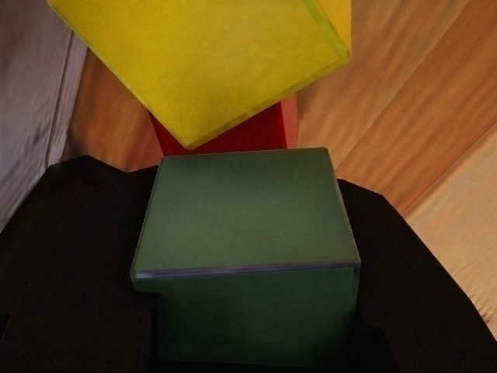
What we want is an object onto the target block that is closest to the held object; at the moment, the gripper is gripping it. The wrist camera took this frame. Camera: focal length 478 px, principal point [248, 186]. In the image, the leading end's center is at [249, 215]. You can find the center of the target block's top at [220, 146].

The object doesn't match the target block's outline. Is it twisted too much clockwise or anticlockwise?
clockwise

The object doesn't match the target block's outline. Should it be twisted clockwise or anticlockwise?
anticlockwise

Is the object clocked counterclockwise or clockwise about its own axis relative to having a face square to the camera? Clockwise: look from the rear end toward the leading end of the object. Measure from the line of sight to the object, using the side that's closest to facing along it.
Counterclockwise

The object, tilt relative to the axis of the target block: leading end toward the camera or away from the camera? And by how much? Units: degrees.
7° away

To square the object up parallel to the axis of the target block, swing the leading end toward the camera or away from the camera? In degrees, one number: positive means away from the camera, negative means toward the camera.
-7

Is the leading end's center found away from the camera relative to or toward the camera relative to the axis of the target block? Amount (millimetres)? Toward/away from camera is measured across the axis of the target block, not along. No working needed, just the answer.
3 mm toward

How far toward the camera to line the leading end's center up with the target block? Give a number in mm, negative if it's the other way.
-3

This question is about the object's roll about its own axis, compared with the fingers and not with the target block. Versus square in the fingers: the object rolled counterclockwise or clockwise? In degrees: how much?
10° counterclockwise
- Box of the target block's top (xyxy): [140, 83, 292, 196]
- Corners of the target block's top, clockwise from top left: [140, 95], [276, 83], [292, 192], [175, 196]
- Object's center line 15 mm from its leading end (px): [250, 273]
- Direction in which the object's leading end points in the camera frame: [-0.01, -0.58, 0.81]
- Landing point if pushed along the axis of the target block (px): [263, 145]
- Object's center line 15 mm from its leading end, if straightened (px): [236, 278]
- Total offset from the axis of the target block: 10 mm
